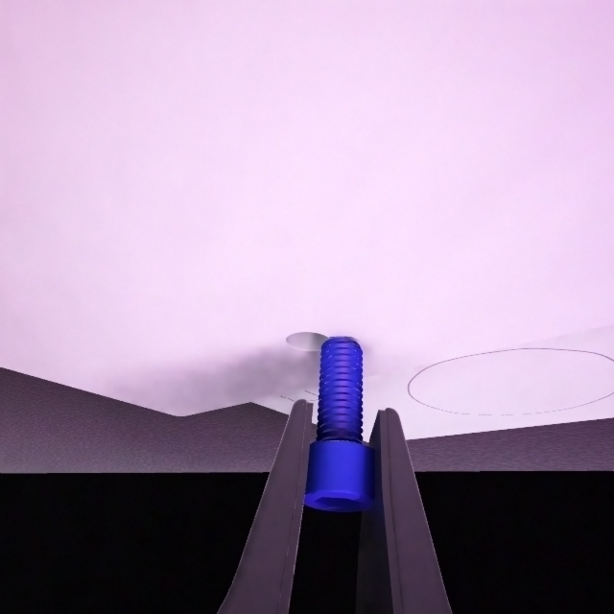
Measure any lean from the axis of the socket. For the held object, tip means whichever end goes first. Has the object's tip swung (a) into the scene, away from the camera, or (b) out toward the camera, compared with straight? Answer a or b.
a
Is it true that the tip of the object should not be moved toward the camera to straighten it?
No
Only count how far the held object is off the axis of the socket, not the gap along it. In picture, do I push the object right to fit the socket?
No
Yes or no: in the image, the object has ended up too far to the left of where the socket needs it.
No
